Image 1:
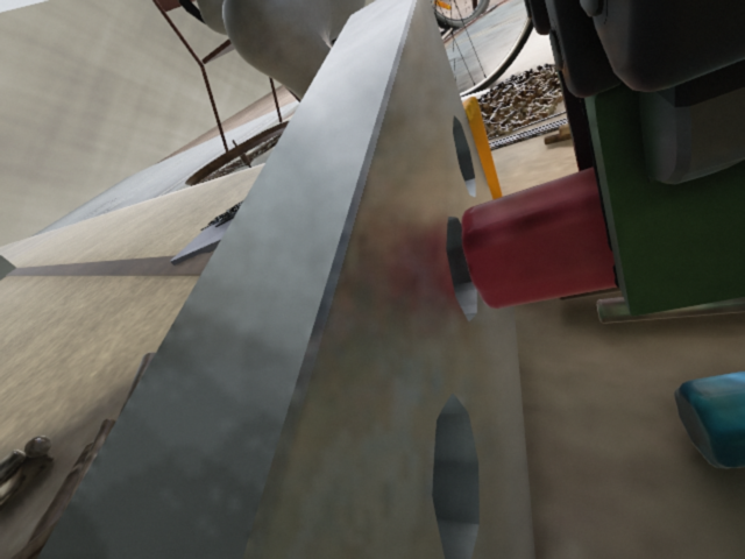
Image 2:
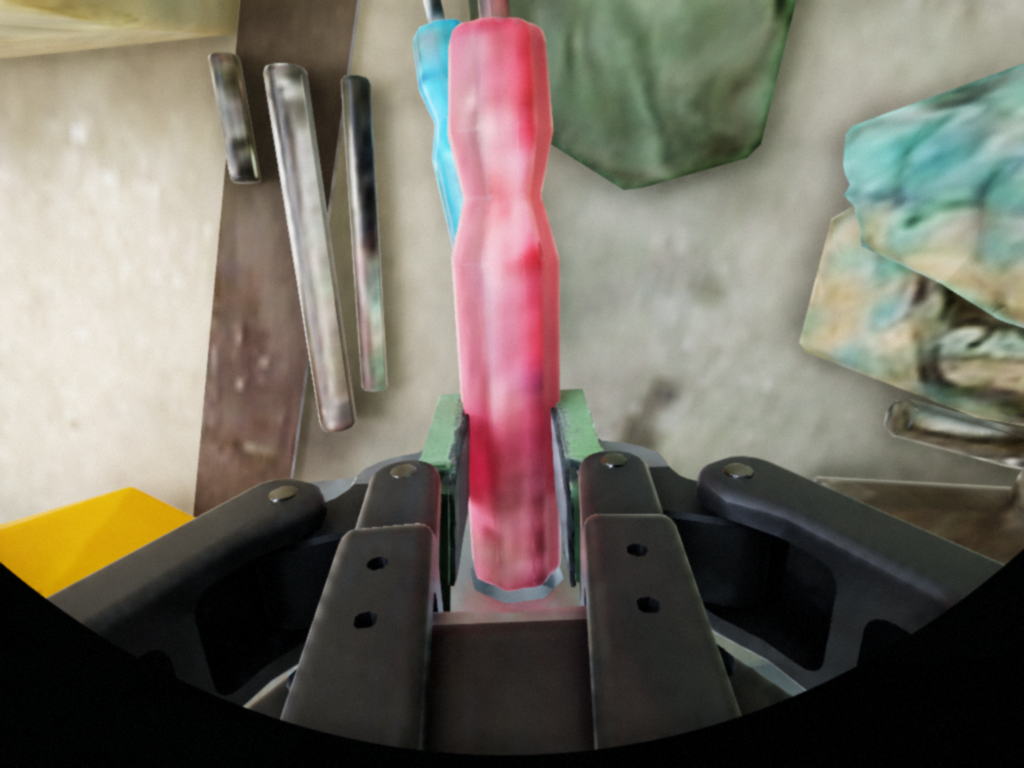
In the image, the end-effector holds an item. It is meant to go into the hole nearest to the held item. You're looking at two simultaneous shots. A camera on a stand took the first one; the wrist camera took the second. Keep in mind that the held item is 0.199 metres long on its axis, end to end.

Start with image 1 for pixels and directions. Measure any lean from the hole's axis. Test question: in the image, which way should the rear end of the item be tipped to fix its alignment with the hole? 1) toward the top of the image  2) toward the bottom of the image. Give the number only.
2
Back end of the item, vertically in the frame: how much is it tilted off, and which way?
4°, up
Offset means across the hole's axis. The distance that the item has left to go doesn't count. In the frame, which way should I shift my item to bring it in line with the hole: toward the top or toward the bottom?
bottom
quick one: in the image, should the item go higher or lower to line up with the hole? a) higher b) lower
b
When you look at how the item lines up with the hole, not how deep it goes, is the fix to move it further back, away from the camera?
Yes
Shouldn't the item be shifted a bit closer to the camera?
No
